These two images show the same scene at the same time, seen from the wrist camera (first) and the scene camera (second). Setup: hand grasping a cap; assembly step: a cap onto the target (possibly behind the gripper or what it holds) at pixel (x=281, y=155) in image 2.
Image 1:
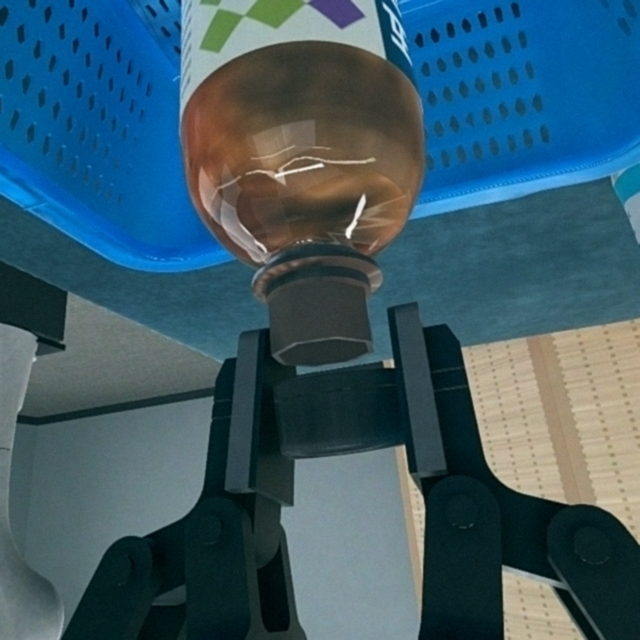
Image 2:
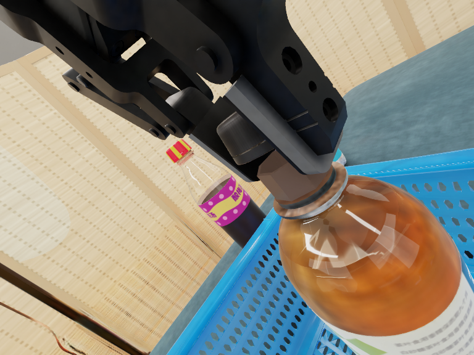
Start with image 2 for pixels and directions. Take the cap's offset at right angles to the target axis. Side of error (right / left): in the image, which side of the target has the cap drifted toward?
Left

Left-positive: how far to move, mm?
-1.0 mm

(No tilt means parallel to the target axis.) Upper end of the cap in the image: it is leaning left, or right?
right

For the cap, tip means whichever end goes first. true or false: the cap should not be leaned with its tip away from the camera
false

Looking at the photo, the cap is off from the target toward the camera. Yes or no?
No

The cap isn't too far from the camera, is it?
Yes, it is.

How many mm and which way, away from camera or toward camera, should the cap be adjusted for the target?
2.3 mm toward the camera.
